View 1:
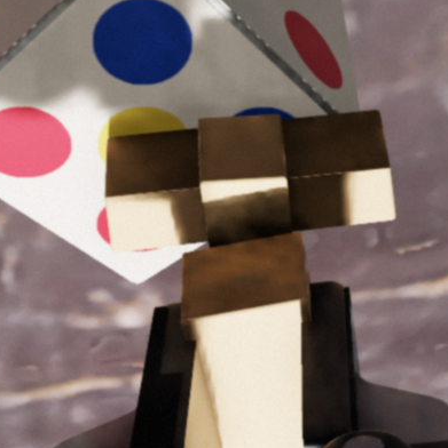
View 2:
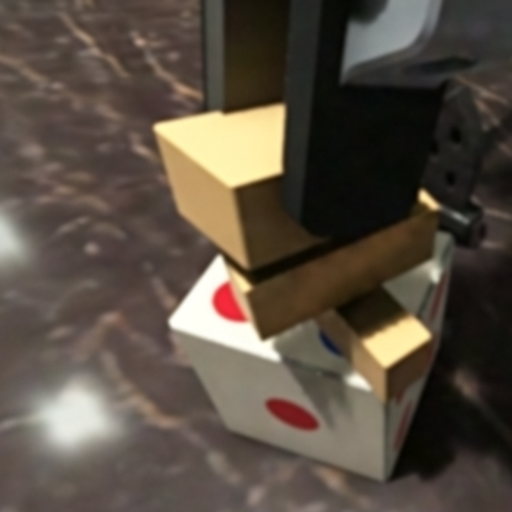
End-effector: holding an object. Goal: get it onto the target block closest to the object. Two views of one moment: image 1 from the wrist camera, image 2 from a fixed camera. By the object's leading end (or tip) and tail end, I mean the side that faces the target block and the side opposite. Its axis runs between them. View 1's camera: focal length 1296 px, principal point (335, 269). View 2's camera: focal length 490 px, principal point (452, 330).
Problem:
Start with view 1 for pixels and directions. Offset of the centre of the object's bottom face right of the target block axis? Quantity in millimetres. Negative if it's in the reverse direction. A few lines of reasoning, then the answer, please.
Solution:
Leading end at (259, 327), target block at (255, 279)
Gap along the axis ≈ 5.8 mm
Pushed straight on, it lands at (257, 299)
Its miss has a component of 0.4 px right
Scale that way ≈ 6.47 px/mm
Offset = 0.4 / 6.47 = 0.1 mm
So: 0.1

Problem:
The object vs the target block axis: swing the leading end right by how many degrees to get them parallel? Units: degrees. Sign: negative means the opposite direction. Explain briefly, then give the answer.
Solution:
Leading end at (259, 327)
10 mm back along its center line: (261, 374)
If it were straight, that would be at (263, 378)
The difference has a component of 1.3 px left
At about 6.79 px/mm, that's 1.3 / 6.79 = 0.2 mm
Its tail end leans asin(0.2 / 10) = 1° that way, so its leading end points right
So: -1

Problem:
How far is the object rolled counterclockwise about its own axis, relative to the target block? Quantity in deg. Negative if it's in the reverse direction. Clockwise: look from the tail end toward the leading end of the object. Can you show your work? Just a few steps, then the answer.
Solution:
Across its leading end, its midline runs from (201, 335) to (317, 319)
Matched to the target block, that would run from (200, 332) to (318, 322)
So it's rolled about 4° counterclockwise
So: 4

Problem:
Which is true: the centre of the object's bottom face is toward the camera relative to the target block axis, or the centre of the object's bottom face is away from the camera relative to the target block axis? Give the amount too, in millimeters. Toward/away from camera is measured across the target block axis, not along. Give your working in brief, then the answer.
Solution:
View 1: leading end at (259, 327), target block at (255, 279)
View 2: leading end at (309, 207), target block at (336, 224)
Let g be the gap along the axis, d the offset away from view 1's camera, and s the offset to the right in view 1
s ≈ 0.1 mm
In view 1 it looks 7.5 mm out along the axis: 0.73 g + 0.69 d = 7.5
In view 2 it looks 3.0 mm out along the axis: 0.76 g - 0.28 d - 0.59 s = 3.0
Solving: g = 5.8 mm, d = 4.8 mm
So: away, 4.8 mm

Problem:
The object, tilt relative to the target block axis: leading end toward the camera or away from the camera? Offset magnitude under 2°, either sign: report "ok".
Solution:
away

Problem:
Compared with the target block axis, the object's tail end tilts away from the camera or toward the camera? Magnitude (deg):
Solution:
toward, 5°

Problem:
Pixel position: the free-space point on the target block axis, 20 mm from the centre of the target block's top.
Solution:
(262, 380)

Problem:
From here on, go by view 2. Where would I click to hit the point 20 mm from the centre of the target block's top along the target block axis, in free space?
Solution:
(326, 124)

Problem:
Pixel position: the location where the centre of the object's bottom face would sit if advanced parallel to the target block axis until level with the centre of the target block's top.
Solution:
(312, 232)

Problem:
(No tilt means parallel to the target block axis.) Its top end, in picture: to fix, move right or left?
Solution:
left

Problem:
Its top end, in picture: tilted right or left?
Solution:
right
